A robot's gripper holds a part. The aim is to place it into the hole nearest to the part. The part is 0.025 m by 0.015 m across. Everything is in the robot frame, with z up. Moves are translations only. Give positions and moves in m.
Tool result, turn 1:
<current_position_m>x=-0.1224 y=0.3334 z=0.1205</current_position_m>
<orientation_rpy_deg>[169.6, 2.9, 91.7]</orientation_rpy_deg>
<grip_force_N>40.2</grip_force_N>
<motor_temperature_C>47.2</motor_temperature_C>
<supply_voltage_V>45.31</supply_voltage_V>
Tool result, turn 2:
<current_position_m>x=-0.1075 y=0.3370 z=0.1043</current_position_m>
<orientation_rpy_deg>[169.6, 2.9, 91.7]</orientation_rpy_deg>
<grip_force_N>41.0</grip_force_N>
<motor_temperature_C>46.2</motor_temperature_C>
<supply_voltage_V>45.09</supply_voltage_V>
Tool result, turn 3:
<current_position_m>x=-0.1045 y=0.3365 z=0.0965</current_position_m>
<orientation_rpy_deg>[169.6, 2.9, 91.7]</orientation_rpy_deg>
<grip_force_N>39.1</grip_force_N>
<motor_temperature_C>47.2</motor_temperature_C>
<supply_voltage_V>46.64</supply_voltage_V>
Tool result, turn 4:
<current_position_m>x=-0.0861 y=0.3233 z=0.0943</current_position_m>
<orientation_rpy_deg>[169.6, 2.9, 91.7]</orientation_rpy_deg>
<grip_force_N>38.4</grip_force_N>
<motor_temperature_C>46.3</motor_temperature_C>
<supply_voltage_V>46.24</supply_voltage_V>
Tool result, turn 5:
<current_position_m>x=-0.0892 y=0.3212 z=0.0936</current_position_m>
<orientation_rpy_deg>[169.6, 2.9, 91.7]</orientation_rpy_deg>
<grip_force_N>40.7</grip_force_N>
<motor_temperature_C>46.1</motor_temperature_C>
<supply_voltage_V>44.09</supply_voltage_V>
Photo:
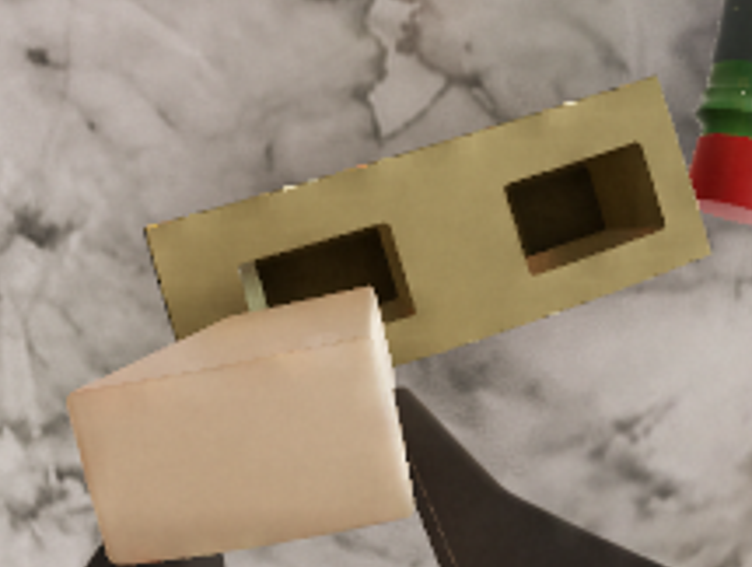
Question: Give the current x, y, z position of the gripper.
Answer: x=-0.0892 y=0.3212 z=0.0936
